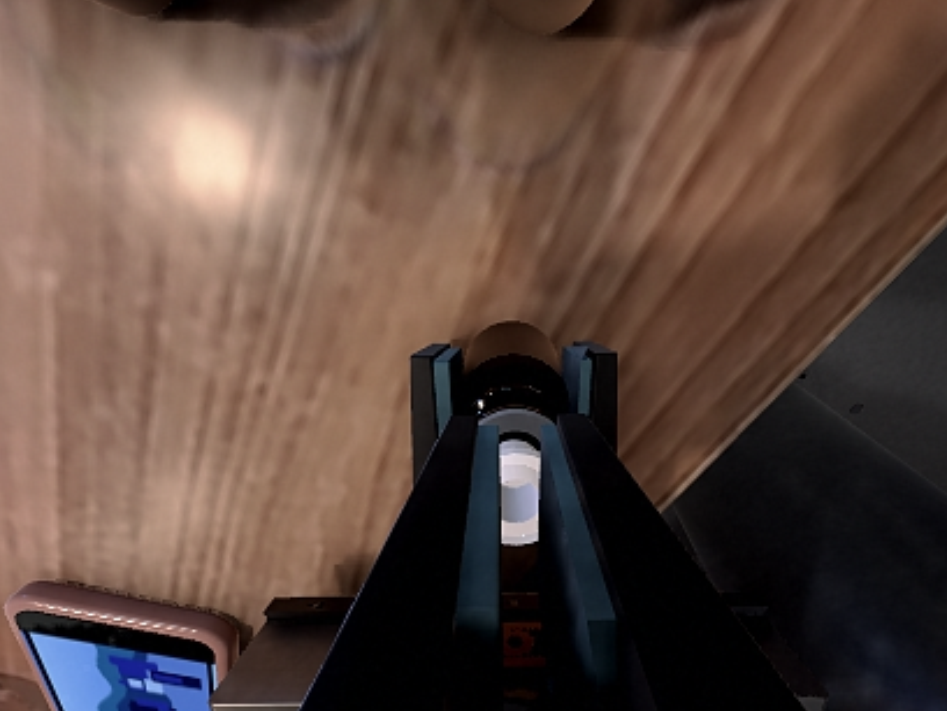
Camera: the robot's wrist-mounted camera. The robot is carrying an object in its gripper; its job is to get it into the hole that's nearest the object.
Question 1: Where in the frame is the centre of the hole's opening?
(515, 458)
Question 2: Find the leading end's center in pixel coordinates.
(513, 465)
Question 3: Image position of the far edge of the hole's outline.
(516, 483)
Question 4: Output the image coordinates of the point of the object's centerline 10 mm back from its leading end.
(515, 494)
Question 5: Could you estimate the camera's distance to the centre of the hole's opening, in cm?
8.3 cm
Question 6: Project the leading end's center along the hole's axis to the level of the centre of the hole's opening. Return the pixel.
(513, 458)
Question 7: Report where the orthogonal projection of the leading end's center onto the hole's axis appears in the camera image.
(515, 465)
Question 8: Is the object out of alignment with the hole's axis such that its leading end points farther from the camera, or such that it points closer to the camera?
farther
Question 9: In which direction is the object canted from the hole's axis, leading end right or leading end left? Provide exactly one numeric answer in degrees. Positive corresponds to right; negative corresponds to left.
-1
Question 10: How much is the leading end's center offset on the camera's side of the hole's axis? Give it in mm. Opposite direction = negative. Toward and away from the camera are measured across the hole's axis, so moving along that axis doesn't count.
0
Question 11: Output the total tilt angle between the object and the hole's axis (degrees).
4°
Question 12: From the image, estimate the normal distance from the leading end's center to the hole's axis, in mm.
0 mm
